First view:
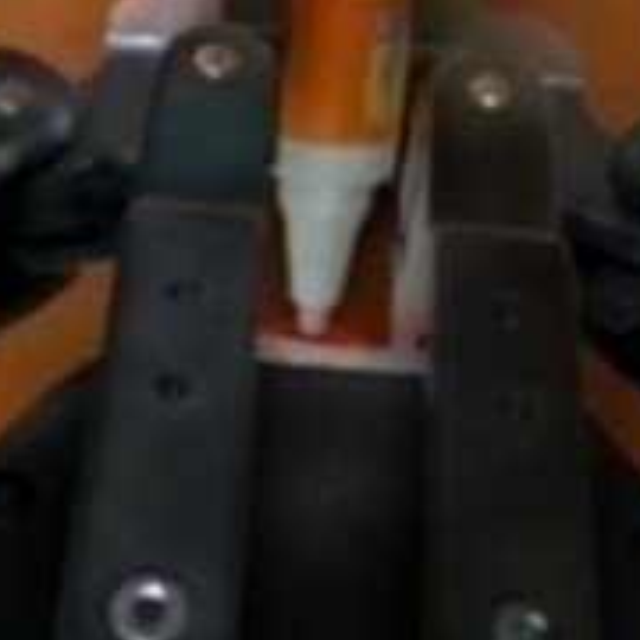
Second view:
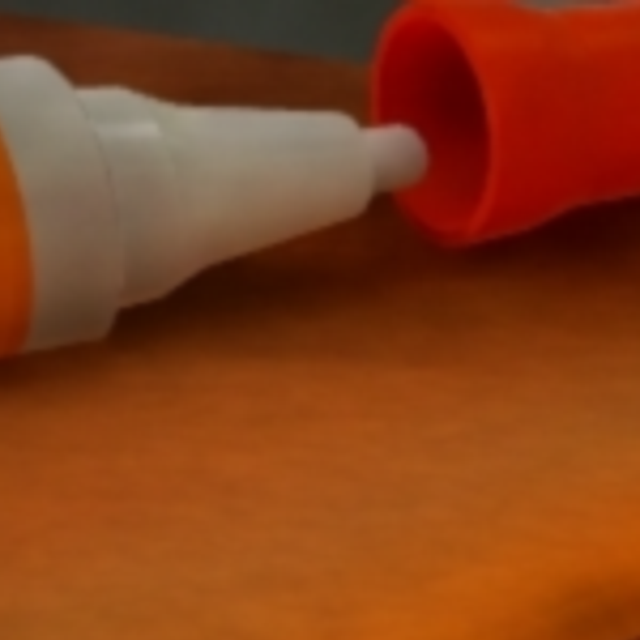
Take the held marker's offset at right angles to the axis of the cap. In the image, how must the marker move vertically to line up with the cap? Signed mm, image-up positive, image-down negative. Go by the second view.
+1.5 mm
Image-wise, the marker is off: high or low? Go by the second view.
Low
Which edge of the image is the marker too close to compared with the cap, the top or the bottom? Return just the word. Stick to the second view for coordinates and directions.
bottom
